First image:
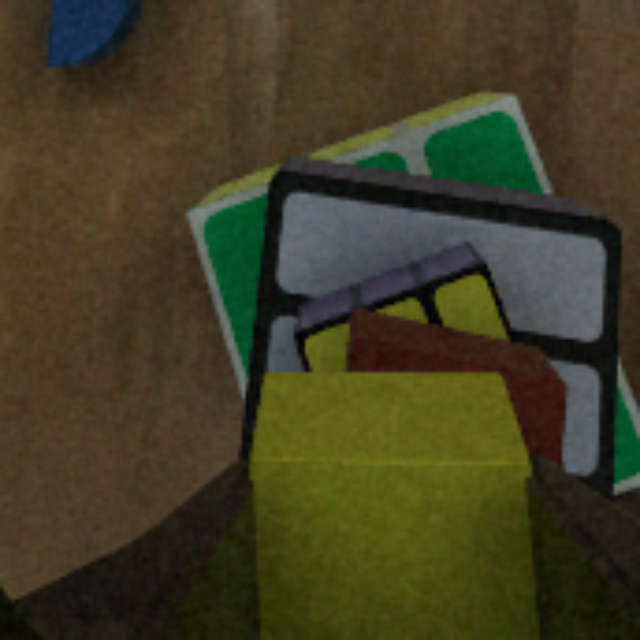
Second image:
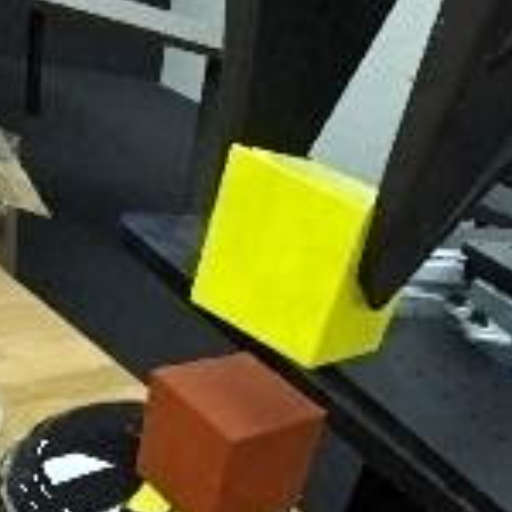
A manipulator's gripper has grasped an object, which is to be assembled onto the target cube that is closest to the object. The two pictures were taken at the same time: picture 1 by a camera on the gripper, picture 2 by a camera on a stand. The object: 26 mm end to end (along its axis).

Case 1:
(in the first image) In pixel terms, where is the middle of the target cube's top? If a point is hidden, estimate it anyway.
[447, 481]

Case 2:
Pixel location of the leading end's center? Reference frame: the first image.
[388, 503]

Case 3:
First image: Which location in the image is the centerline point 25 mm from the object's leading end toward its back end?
[396, 619]

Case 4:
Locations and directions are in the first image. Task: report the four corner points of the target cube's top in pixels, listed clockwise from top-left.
[352, 335], [570, 382], [548, 638], [320, 583]

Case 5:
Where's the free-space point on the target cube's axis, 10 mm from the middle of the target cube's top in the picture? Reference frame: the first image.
[453, 505]

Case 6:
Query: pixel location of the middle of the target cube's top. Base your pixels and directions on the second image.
[241, 390]

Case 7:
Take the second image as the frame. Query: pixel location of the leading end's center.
[287, 327]

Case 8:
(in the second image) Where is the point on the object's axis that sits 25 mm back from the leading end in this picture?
[337, 185]

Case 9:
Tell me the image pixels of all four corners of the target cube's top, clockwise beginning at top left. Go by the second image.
[149, 368], [248, 350], [329, 412], [233, 440]

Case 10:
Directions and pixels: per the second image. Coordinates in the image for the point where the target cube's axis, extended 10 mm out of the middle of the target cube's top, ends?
[252, 346]

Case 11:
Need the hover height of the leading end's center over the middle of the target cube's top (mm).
17.9 mm

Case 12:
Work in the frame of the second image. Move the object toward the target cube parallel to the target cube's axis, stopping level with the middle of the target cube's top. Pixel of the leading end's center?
[263, 411]

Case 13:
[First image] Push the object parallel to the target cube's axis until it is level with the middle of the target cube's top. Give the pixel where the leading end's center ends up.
[384, 461]

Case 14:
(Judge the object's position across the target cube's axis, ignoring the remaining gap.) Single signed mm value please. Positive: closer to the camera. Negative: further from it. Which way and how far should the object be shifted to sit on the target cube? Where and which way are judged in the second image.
-5.4

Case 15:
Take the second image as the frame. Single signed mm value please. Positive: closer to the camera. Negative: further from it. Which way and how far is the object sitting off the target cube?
5.4

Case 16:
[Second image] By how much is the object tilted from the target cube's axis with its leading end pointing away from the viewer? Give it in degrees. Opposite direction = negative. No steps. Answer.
-6

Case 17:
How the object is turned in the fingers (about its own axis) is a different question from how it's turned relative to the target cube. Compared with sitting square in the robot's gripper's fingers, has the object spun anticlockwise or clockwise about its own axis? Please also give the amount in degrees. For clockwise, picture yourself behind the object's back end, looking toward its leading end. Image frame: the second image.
Clockwise, 1 degree

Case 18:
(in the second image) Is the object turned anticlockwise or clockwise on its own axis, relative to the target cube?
Anticlockwise

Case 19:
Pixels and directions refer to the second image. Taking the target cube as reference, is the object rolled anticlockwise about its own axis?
Yes

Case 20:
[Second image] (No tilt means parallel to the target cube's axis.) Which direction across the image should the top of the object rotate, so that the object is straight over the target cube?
Left
